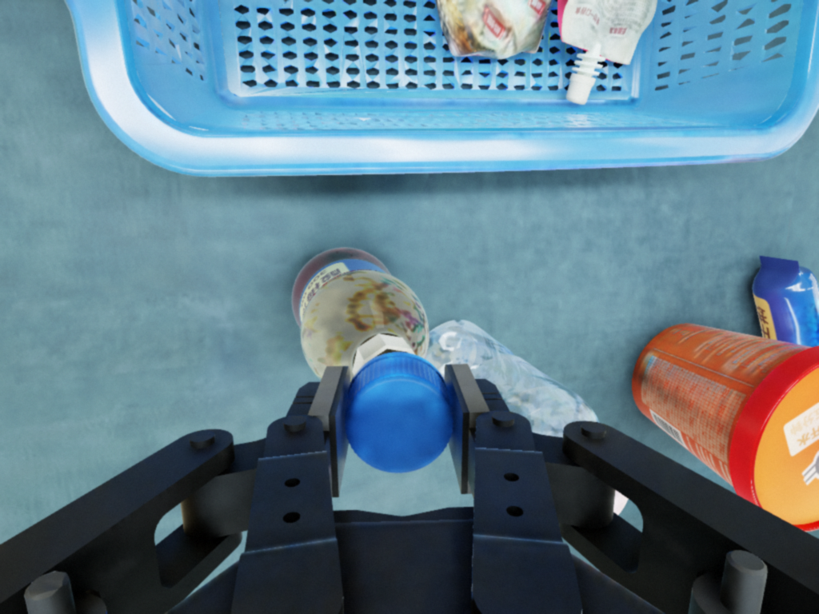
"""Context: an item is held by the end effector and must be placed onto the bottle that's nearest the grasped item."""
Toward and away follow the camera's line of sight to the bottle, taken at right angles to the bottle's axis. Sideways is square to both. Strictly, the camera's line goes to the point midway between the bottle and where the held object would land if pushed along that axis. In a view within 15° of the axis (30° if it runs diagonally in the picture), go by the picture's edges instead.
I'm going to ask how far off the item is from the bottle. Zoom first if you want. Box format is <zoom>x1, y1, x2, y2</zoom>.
<zoom>300, 280, 500, 480</zoom>
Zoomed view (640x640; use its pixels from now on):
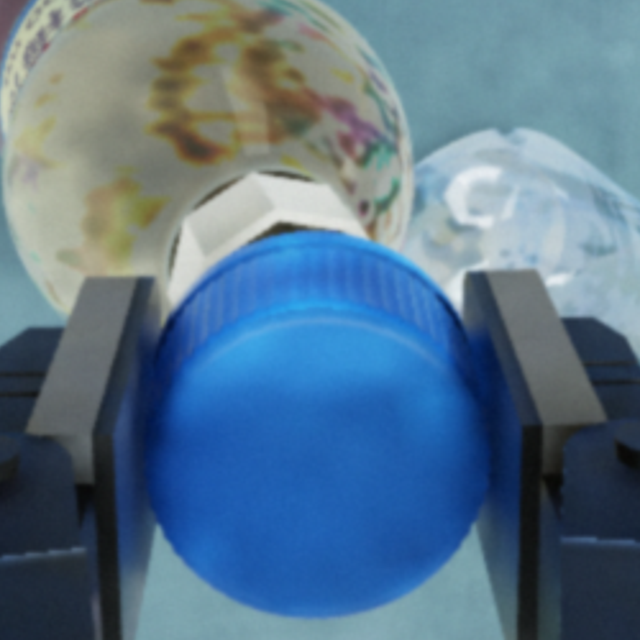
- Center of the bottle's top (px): (293, 311)
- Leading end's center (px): (313, 383)
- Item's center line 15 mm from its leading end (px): (317, 454)
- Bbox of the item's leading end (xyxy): [152, 230, 472, 529]
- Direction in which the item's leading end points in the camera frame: [-0.05, -0.23, 0.97]
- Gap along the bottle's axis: 30.7 mm
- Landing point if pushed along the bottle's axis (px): (251, 274)
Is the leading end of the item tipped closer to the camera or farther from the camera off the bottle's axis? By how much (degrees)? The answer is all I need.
Farther, 5.5 deg
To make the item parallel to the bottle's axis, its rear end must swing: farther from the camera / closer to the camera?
Farther
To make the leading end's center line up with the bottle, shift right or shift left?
Right
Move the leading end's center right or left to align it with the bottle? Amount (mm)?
Right, 2.0 mm
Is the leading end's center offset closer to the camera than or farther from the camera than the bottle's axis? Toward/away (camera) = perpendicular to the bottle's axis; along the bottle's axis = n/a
Closer
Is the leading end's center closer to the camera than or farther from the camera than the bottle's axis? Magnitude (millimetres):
Closer, 6.6 mm
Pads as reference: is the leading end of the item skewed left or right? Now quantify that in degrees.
Left, 0.6 deg
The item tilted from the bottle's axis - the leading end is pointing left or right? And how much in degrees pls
Right, 10.3 deg
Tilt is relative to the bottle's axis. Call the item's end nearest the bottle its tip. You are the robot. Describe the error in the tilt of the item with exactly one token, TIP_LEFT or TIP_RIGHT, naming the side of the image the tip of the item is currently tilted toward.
TIP_RIGHT
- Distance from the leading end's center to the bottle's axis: 6.9 mm
